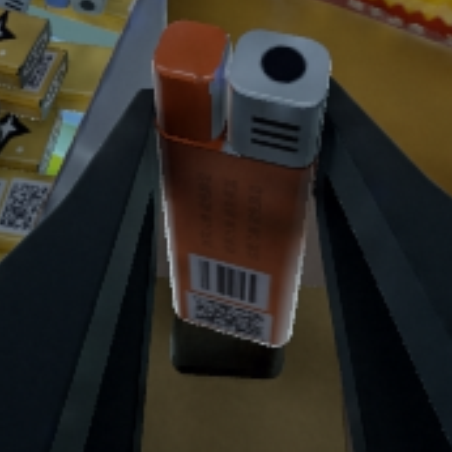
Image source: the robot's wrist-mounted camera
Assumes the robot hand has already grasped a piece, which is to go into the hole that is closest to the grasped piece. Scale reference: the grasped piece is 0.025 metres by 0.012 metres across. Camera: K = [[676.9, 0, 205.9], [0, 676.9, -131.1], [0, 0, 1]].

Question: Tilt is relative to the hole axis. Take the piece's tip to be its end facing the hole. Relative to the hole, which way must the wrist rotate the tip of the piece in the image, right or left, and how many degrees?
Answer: Left, 4 degrees

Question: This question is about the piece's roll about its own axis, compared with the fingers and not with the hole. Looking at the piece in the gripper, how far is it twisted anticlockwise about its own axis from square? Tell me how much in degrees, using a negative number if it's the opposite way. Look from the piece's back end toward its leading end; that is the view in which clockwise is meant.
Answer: -15

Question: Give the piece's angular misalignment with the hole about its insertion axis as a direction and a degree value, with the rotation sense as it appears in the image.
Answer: clockwise 13 deg

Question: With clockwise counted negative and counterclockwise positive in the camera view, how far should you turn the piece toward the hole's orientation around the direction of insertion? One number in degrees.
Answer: +13°
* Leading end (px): (234, 303)
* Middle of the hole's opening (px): (227, 343)
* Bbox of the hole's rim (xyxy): [168, 307, 285, 380]
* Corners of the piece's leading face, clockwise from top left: (185, 258), (297, 289), (288, 352), (169, 317)
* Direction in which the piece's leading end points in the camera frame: [0.02, 0.80, 0.60]
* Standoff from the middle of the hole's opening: 21.4 mm
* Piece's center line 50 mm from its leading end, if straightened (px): (256, 178)
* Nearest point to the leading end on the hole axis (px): (234, 304)
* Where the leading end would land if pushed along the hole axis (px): (227, 341)
